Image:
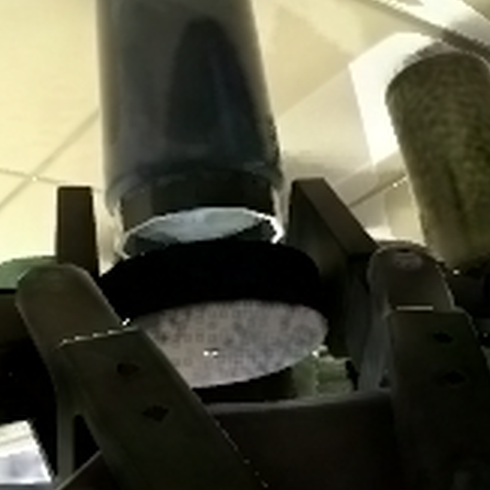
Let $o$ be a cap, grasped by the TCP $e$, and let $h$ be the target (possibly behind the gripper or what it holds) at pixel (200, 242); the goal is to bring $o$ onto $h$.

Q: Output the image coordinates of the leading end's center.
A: x=204, y=292
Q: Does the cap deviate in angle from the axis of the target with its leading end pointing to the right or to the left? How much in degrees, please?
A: 0°
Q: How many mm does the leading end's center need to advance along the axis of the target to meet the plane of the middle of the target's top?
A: 19.7 mm
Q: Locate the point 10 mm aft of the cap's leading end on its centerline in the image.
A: x=209, y=340
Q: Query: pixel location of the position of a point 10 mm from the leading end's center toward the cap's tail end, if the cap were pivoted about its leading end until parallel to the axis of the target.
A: x=209, y=342
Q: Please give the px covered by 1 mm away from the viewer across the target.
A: 1.6
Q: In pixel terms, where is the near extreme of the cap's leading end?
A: x=198, y=238
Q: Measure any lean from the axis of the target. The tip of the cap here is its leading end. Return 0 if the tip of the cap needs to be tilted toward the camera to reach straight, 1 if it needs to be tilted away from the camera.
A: 0
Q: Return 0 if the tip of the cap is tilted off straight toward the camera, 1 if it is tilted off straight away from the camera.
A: 1
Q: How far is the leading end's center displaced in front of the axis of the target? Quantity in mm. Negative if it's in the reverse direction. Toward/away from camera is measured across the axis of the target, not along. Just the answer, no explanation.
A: 24.3
